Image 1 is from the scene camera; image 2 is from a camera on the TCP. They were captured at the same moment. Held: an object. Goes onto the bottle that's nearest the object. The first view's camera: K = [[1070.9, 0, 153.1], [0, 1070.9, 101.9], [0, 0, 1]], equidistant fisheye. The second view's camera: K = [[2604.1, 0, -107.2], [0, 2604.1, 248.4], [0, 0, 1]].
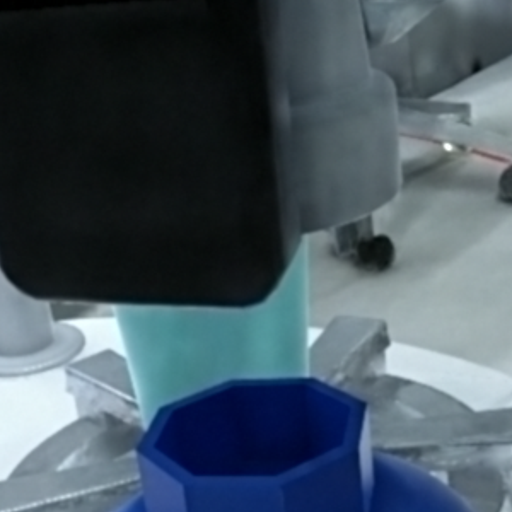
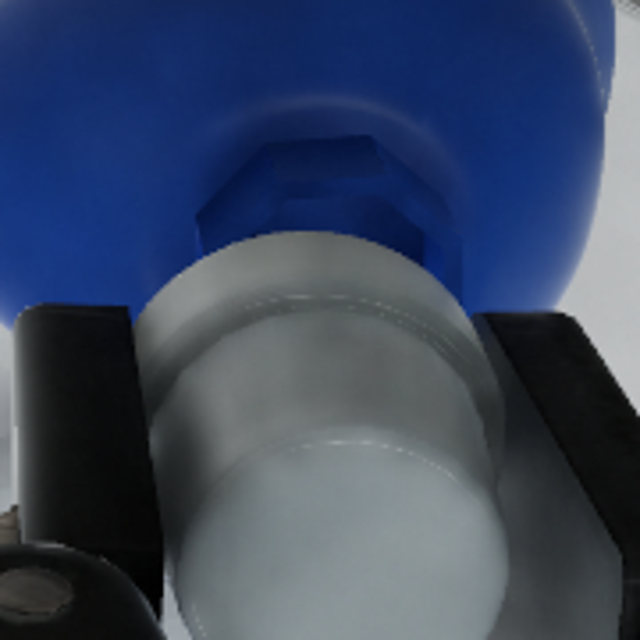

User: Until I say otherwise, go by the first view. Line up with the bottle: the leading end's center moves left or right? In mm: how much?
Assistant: 2 mm left
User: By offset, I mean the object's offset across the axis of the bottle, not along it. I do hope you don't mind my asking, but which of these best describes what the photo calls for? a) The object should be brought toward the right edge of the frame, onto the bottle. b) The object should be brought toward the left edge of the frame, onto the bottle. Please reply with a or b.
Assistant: b
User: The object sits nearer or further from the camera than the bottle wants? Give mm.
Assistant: Further, 5 mm.
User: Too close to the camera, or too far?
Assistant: Too far.
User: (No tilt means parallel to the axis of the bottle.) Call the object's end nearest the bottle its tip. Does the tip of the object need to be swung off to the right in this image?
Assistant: Yes.
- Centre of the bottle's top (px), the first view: [253, 426]
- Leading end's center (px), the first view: [249, 197]
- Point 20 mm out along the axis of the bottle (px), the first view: [224, 200]
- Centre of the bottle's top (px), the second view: [335, 297]
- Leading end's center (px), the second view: [296, 405]
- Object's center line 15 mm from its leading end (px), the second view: [323, 510]
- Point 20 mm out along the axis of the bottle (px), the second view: [380, 422]
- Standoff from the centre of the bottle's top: 18 mm
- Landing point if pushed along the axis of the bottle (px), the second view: [262, 291]
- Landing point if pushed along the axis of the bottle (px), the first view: [274, 397]
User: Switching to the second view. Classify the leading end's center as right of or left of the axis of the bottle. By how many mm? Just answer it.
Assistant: 5 mm left
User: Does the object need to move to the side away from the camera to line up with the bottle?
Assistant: Yes
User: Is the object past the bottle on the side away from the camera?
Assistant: No
